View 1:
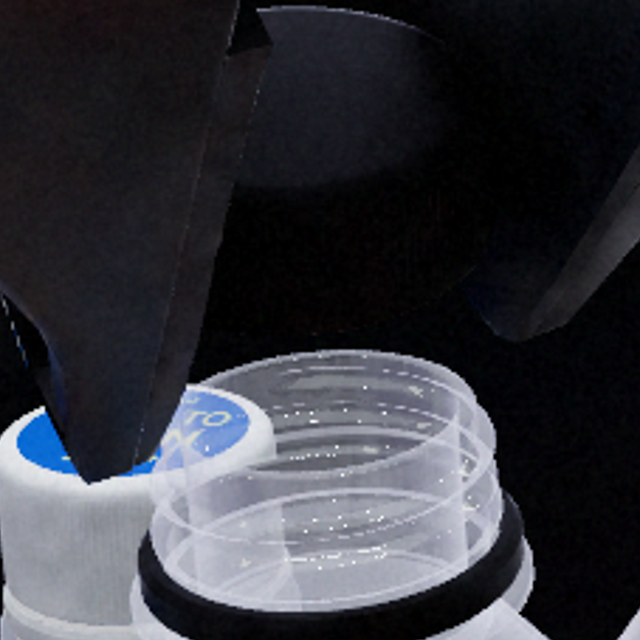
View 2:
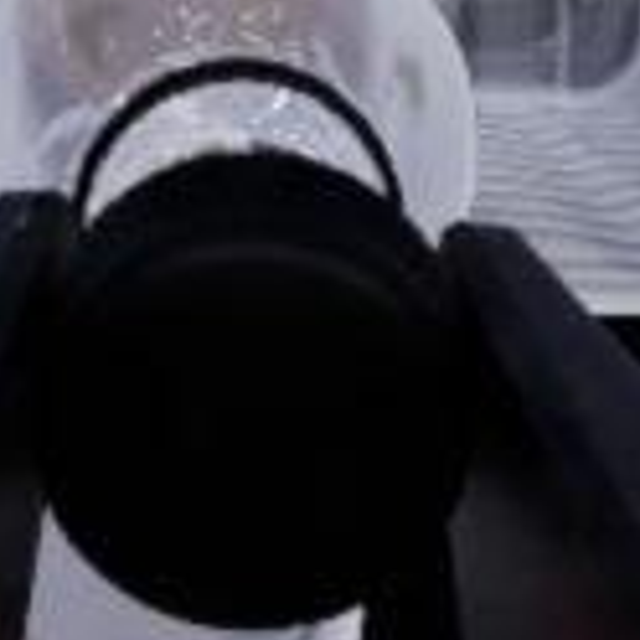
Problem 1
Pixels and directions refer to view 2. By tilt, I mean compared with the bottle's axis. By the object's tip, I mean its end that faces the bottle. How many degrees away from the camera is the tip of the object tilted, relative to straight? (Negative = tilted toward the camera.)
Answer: -11.1°
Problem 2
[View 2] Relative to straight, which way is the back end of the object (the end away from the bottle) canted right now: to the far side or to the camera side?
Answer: Far side
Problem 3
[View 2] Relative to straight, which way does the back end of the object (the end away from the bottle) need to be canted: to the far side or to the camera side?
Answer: Camera side
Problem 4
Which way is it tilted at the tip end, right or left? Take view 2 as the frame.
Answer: right
